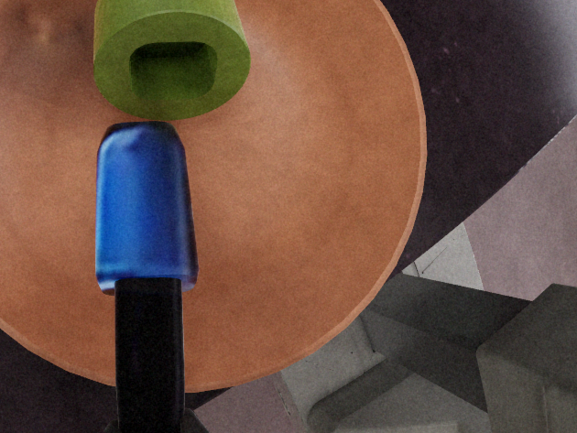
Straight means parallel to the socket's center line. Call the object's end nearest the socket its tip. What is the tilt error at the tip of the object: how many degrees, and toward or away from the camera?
6° toward the camera
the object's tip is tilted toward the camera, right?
yes
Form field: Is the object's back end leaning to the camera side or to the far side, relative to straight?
The back end leans 6° to the far side.
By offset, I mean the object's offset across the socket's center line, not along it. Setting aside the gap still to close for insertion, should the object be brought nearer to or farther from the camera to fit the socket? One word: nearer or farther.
farther
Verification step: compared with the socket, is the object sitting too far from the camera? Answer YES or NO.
NO
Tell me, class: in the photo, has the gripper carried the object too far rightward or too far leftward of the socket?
It has carried it too far leftward.
